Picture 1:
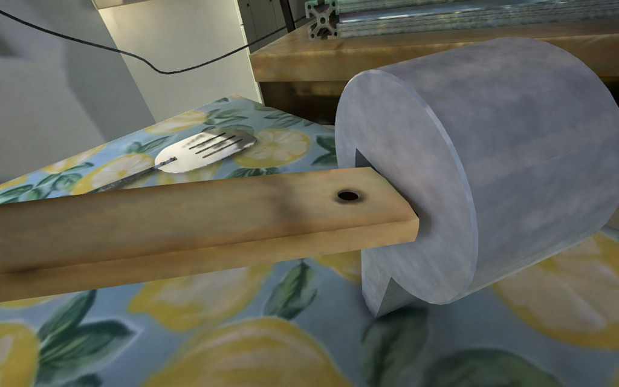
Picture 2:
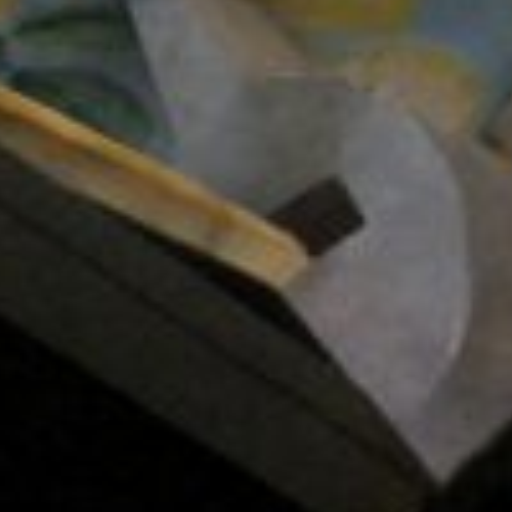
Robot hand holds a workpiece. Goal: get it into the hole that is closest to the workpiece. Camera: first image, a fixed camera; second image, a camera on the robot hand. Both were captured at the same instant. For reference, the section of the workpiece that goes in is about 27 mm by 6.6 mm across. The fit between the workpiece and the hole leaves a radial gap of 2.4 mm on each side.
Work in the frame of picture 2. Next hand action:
Swing the workpiece's tail end 12° away from the viewer, pivoting on its leading end. Roll it 11° clockwise, as seen from its tail end. Move the workpiece 9.9 mm toward the top of the picture. Then guide it straight in.
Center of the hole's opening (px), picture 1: (380, 191)
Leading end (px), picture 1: (394, 198)
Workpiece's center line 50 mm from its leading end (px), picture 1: (184, 223)
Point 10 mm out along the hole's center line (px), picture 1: (349, 202)
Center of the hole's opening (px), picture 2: (281, 243)
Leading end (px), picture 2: (253, 292)
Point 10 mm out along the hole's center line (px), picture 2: (242, 227)
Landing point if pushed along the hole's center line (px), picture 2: (260, 294)
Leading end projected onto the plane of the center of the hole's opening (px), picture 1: (400, 196)
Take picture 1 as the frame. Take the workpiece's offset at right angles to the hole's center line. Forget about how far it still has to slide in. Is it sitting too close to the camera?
Yes
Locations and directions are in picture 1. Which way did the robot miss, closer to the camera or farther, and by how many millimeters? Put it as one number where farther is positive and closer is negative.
-9.6 mm
